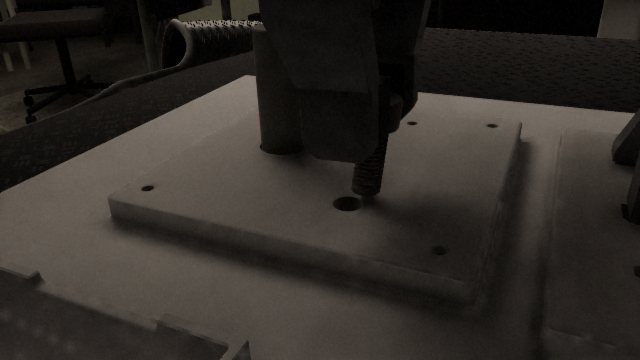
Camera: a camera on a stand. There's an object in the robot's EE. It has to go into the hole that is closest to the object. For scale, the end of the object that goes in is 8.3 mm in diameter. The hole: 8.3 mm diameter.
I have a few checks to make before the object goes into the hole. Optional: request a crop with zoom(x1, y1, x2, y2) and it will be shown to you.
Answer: zoom(310, 130, 410, 230)
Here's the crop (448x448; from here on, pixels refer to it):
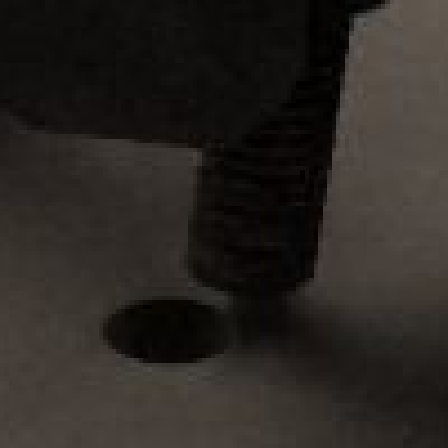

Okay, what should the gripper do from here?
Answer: Tilt the object's back end 6° left and 2° away from the camera, pivoting on its lower end. Move the object 5.0 mm left and 2.8 mm toward the camera. Then push it straight in.
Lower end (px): [249, 267]
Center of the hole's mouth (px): [170, 329]
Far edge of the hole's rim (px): [171, 297]
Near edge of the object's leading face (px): [249, 301]
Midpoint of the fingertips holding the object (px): [250, 30]
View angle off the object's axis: 60°
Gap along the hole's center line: 3.0 mm
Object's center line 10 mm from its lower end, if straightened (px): [251, 125]
